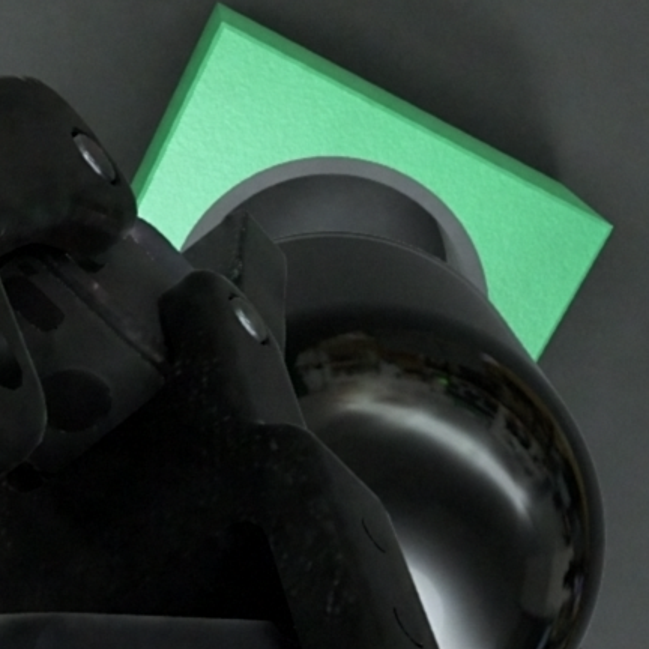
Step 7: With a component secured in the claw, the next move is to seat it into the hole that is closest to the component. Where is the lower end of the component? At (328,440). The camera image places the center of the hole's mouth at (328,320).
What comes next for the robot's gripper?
Move the component 8 mm right and 11 mm down in the image. Then slide it straight in.
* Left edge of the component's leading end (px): (114,447)
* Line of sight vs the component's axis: 20°
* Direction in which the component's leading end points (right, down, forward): [-0.10, -0.37, 0.93]
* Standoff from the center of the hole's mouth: 98 mm
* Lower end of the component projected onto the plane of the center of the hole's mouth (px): (283,264)
